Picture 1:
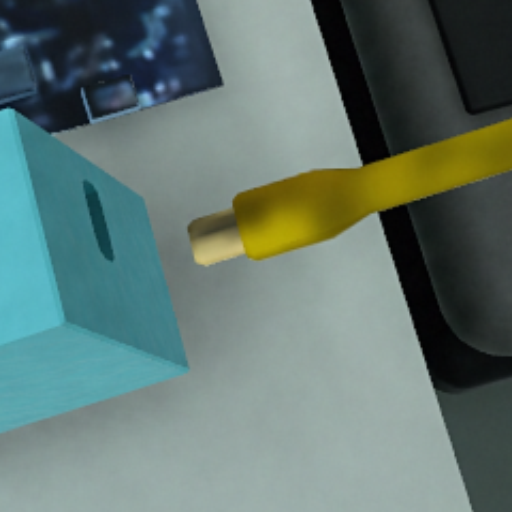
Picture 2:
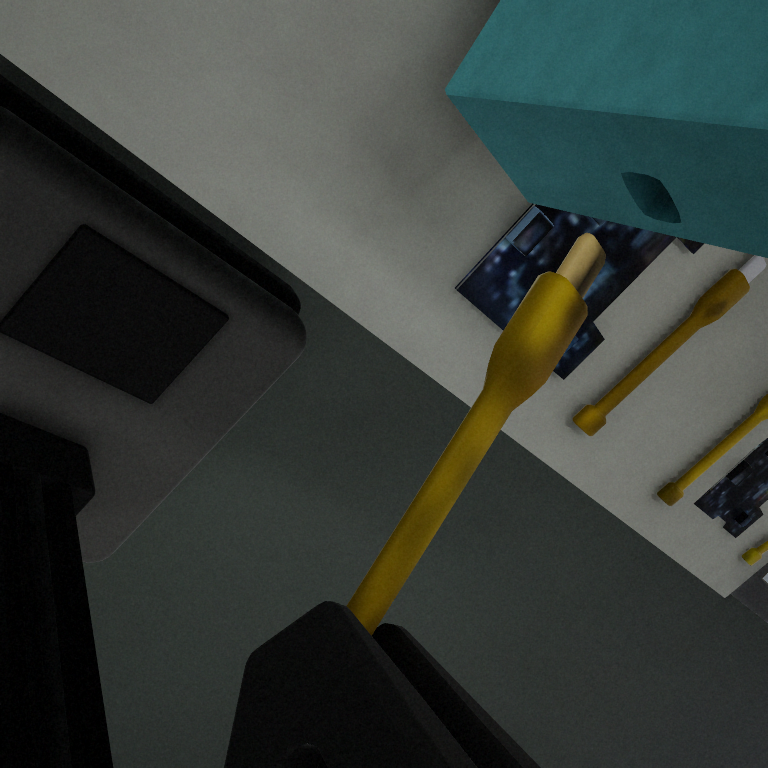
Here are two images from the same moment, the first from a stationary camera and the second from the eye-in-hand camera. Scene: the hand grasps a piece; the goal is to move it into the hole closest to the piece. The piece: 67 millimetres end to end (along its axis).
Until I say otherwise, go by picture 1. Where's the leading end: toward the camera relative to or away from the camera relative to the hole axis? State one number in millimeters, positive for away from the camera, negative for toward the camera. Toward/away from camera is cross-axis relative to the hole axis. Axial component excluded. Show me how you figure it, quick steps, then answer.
Picture 1: leading end at (192, 245), hole at (98, 220)
Picture 2: leading end at (595, 244), hole at (651, 198)
Let g be the gap along the axis, d the offset away from picture 1's camera, and s the offset downward in picture 1
s ≈ 7.3 mm
In picture 1 it looks 10.8 mm out along the axis: 0.96 g + 0.26 d = 10.8
In picture 2 it looks -3.1 mm across the axis (right is positive): -0.64 d - 0.77 s = -3.1
Solving: g = 12.3 mm, d = -3.9 mm
Final answer: -3.9

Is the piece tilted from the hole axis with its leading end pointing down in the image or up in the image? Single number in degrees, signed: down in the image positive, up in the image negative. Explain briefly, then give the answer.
Leading end at (192, 245)
30 mm back along its center line: (407, 177)
If it were straight, that would be at (406, 172)
The difference has a component of 4.9 px down in the image
At about 7.71 px/mm, that's 4.9 / 7.71 = 0.6 mm
Its tail end leans asin(0.6 / 30) = 1° that way, so its leading end points up in the image
Final answer: -1
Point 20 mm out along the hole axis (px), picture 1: (233, 173)
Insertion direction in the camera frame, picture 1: [-0.92, 0.32, 0.21]
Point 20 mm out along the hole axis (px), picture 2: (578, 319)
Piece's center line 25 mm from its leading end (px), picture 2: (493, 406)
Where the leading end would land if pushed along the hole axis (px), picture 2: (644, 164)
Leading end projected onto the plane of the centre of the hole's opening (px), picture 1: (108, 273)

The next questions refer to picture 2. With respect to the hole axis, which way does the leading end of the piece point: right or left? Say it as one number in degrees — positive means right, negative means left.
1
